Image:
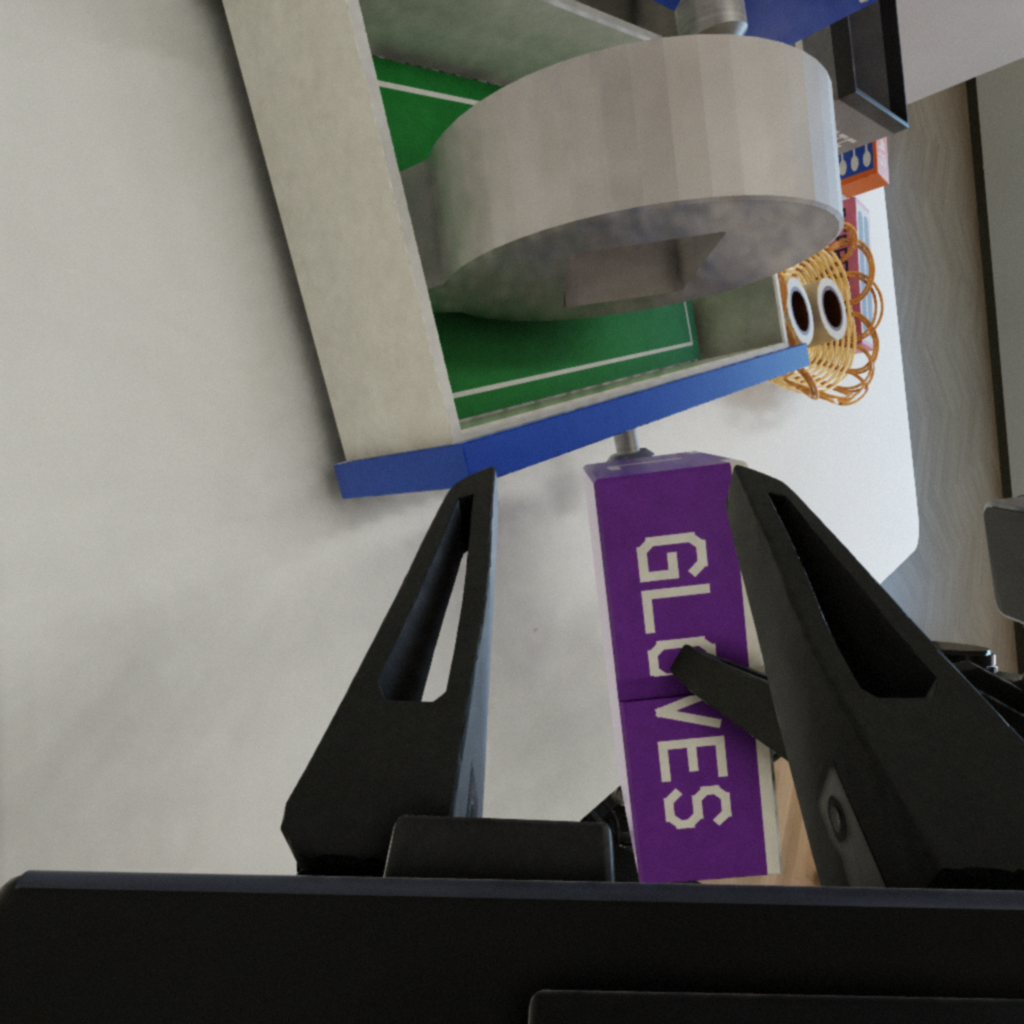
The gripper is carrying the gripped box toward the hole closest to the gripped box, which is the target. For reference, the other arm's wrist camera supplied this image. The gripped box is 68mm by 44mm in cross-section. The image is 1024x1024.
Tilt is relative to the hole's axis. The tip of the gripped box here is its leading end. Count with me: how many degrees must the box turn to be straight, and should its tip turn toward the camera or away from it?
3 degrees, away from the camera.
